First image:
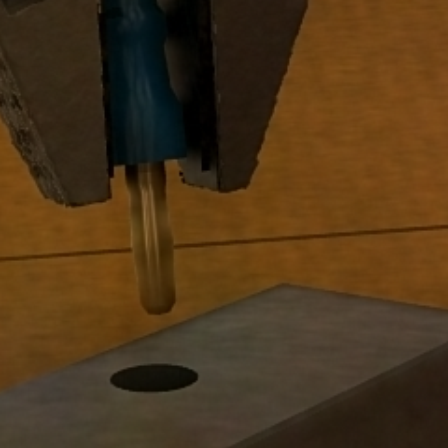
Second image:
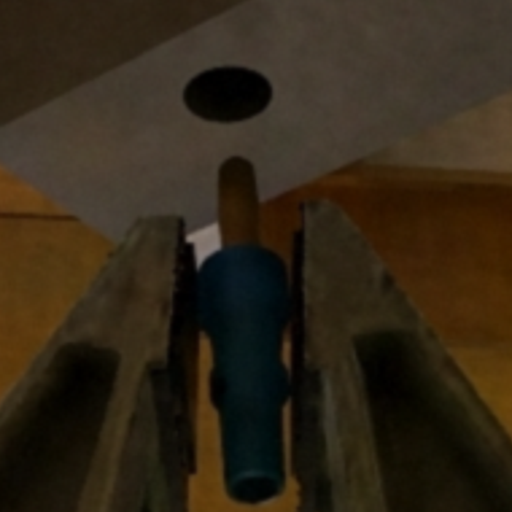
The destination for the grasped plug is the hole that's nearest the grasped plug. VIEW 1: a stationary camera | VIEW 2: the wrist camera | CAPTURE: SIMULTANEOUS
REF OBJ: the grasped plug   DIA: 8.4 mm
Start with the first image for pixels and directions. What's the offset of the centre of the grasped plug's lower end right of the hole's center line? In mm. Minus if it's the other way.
0.8

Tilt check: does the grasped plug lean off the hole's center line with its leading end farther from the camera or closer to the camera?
closer

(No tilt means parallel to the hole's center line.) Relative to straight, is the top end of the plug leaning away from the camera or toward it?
It leans 9.5 degrees away from the camera.

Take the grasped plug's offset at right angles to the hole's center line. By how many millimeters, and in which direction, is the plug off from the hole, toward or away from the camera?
1.6 mm toward the camera

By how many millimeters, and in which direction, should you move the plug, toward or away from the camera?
1.6 mm away from the camera

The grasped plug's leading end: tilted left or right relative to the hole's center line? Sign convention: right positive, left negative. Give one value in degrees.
3.2

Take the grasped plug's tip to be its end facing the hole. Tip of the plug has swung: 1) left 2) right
2
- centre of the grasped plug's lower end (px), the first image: x=159, y=314
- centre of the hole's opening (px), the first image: x=154, y=377
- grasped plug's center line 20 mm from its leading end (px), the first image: x=139, y=113
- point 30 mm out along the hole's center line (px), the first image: x=141, y=83
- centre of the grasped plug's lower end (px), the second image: x=235, y=162
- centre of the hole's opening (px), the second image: x=228, y=95
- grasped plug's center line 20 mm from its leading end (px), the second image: x=244, y=314
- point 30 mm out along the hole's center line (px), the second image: x=245, y=353
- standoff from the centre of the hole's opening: 7.2 mm
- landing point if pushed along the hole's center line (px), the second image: x=231, y=106
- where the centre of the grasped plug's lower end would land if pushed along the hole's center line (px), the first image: x=162, y=382

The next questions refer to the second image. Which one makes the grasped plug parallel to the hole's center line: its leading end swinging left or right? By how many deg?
0.4° left
